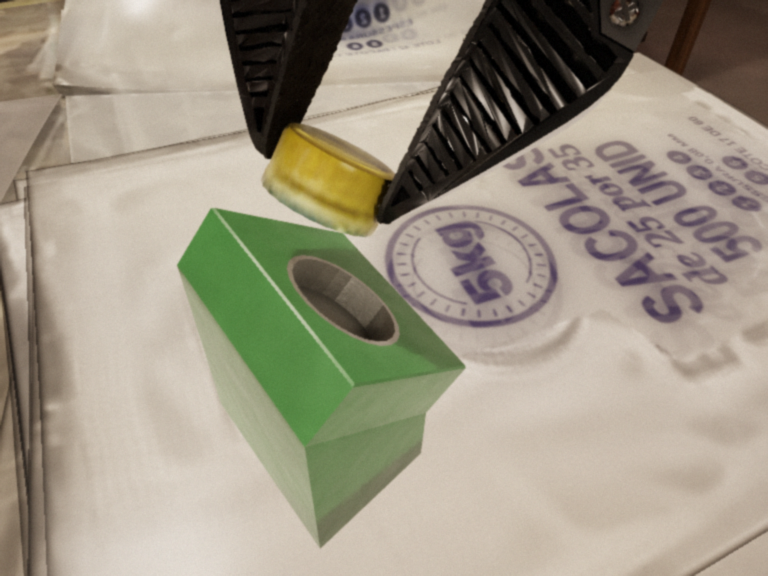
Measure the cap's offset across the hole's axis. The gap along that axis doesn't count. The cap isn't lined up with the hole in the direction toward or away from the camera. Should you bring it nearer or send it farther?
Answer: Nearer

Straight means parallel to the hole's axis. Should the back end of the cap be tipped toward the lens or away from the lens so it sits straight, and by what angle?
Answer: Toward the lens, 2°

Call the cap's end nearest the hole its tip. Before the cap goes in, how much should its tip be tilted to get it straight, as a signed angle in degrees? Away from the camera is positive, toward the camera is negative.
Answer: +2°

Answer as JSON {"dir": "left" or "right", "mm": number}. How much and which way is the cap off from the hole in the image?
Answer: {"dir": "left", "mm": 17.3}

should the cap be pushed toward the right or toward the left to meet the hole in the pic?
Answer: toward the right

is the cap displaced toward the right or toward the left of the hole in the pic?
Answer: toward the left

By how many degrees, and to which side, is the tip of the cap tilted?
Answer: 8° to the right

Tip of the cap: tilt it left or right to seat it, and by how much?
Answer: Left by 8°

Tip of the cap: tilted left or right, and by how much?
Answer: Right by 8°
